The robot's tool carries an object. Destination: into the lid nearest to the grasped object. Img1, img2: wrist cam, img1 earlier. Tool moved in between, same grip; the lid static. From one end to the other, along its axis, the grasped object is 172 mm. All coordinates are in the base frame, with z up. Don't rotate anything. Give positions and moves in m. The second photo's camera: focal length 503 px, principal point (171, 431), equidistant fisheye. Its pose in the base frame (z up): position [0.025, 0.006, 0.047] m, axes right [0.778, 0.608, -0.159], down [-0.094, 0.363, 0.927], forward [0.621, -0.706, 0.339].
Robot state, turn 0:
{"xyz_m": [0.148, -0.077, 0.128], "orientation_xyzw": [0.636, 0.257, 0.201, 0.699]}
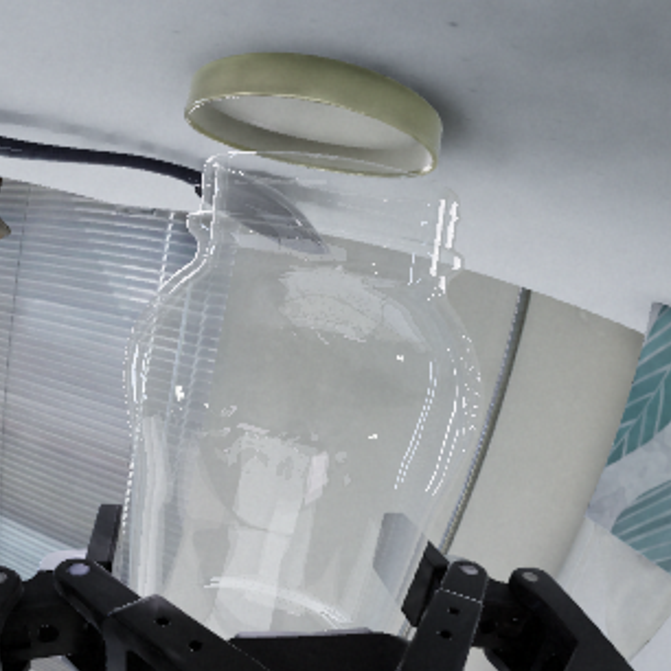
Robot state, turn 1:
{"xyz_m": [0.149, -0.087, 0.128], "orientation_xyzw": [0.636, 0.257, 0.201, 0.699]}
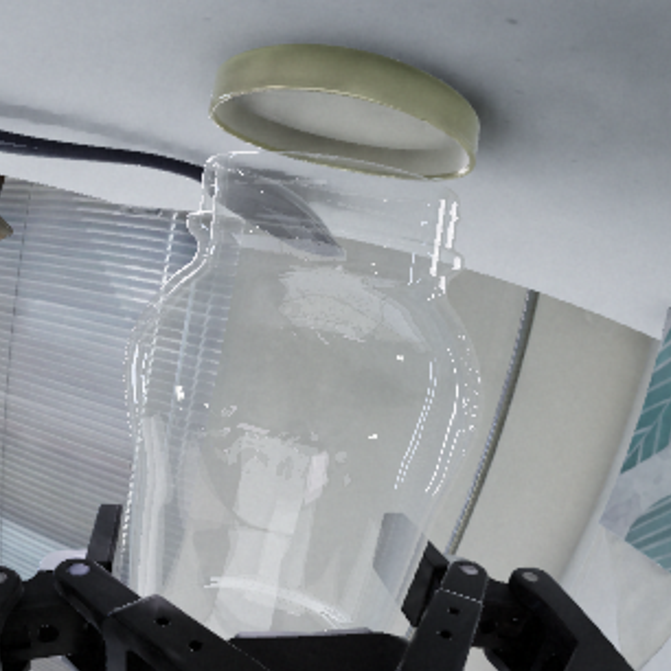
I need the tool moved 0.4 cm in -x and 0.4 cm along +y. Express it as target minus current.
[-0.004, 0.004, 0.000]
